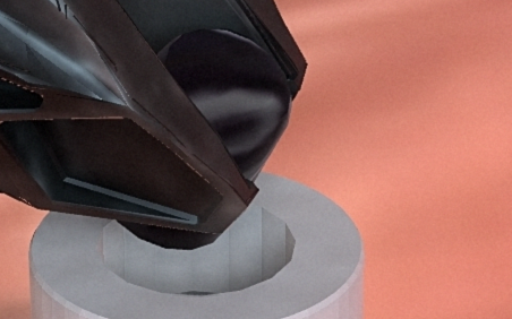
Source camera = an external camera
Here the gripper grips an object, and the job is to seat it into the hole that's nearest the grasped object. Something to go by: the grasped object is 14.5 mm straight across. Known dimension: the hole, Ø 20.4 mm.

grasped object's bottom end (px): (164, 193)
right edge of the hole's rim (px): (296, 242)
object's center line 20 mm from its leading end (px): (233, 69)
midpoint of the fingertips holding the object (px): (275, 150)
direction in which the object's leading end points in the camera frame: [-0.32, 0.62, 0.71]
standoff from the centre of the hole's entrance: 5.5 mm
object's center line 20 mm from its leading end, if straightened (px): (161, 20)
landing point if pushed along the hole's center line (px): (165, 239)
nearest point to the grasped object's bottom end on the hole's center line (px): (195, 198)
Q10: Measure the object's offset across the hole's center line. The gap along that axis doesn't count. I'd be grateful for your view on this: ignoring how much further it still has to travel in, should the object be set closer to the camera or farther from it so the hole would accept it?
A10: closer
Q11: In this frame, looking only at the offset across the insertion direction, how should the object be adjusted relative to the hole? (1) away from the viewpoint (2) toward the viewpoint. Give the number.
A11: 2
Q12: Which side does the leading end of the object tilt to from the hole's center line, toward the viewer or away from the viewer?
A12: away
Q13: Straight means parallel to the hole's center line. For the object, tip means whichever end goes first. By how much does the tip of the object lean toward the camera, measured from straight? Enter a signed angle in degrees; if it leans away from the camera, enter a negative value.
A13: -20°
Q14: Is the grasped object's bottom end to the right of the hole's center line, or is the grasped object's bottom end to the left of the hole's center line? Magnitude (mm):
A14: left, 3.2 mm
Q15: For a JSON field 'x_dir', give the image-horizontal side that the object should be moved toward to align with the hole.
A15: right
